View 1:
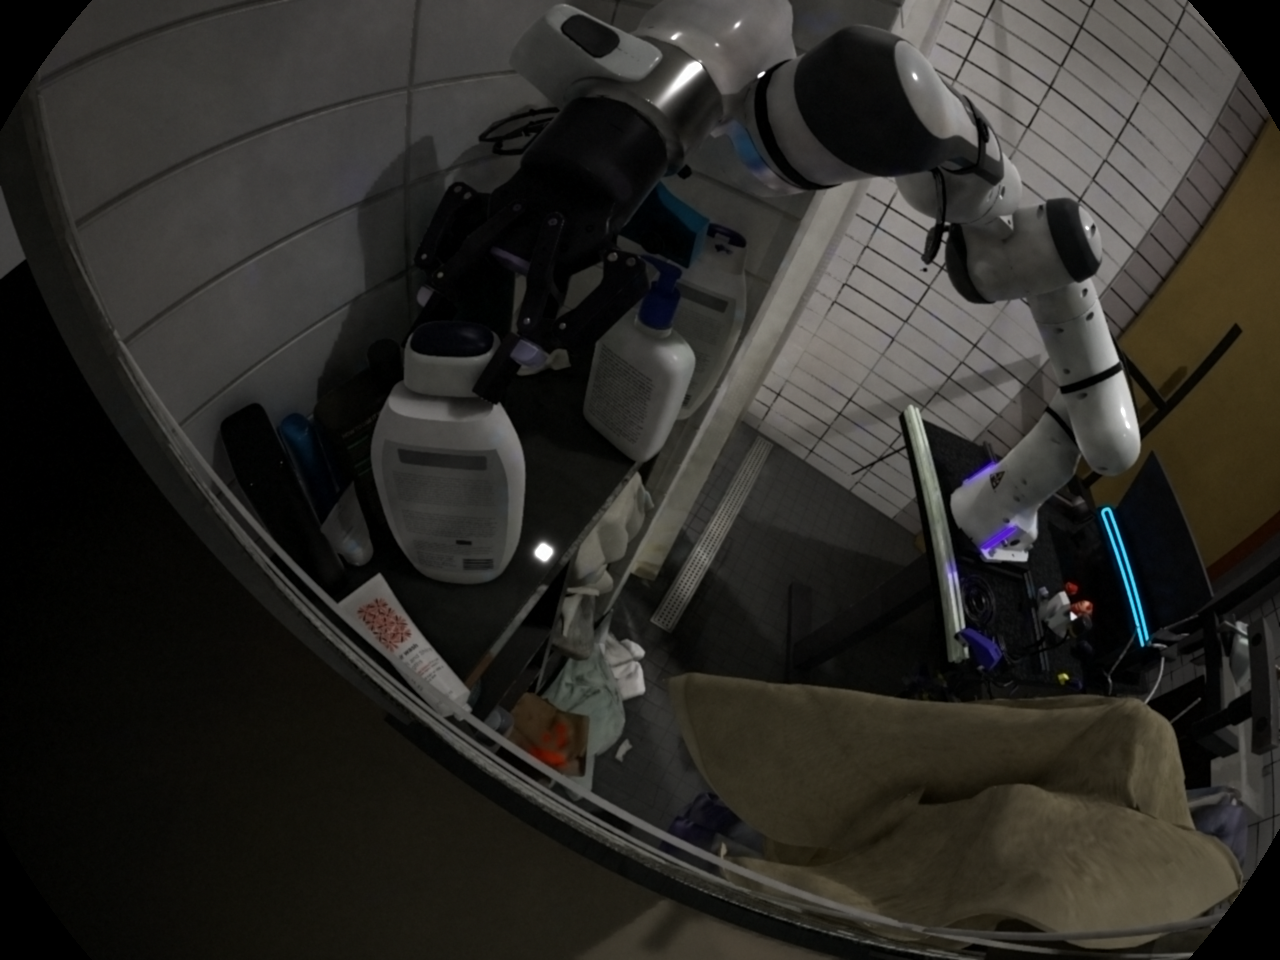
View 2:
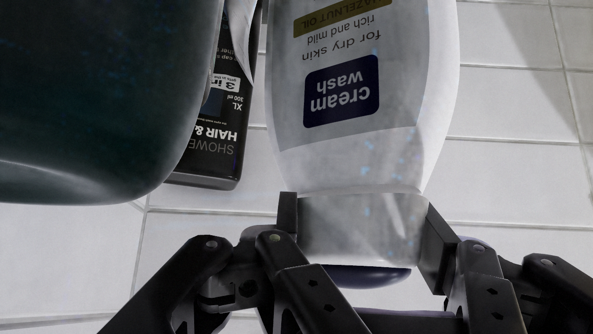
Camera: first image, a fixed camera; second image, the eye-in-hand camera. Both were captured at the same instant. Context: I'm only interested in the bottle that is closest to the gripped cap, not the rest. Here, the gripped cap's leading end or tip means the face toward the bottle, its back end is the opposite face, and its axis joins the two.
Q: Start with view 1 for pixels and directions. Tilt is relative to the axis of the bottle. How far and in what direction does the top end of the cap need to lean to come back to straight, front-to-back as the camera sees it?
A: 2.9° away from the camera
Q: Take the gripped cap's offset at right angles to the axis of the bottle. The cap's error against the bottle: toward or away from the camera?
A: Away
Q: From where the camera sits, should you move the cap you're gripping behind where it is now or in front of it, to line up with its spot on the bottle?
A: In front
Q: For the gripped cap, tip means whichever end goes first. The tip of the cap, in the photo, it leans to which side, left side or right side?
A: right
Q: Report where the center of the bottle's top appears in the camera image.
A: (441, 398)
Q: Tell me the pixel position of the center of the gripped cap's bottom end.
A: (455, 374)
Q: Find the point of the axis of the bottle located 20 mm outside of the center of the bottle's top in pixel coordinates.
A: (439, 371)
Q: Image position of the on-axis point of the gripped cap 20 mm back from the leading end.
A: (452, 349)
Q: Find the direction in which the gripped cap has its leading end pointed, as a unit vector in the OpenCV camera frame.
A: [-0.19, 0.52, 0.83]
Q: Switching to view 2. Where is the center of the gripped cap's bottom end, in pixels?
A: (353, 202)
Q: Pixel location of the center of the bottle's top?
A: (353, 197)
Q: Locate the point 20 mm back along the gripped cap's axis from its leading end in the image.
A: (353, 251)
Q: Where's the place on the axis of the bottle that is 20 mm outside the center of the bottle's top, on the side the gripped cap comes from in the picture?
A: (353, 241)
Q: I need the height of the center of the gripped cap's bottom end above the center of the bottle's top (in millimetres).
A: 5.9 mm
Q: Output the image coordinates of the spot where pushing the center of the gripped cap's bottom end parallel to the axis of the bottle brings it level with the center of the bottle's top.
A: (353, 188)
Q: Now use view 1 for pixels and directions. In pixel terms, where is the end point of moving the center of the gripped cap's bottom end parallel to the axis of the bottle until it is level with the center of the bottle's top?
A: (455, 382)
